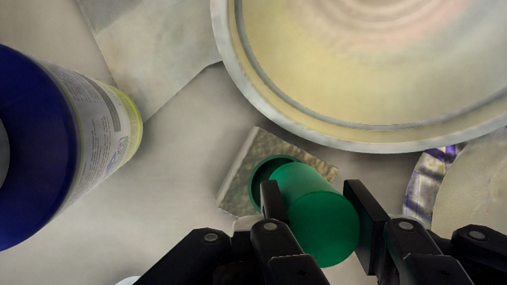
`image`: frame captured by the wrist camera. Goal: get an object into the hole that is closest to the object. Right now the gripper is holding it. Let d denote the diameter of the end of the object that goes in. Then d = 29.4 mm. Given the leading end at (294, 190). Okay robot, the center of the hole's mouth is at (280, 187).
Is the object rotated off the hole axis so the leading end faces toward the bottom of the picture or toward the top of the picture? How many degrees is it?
Up, 3°

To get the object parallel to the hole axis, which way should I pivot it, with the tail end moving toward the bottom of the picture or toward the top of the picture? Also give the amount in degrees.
Up, 3°

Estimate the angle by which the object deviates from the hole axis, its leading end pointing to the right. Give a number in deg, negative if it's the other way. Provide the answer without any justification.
6

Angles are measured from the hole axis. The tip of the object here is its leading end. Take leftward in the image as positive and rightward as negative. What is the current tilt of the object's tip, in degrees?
-6°

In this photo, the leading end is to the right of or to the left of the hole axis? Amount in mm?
Right, 6 mm
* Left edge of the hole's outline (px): (251, 187)
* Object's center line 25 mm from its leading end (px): (303, 203)
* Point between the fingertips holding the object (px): (308, 200)
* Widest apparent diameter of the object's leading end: 58 px
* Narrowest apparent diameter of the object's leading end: 55 px
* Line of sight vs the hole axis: 17°
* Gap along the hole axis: 5 mm
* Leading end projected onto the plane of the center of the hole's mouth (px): (292, 188)
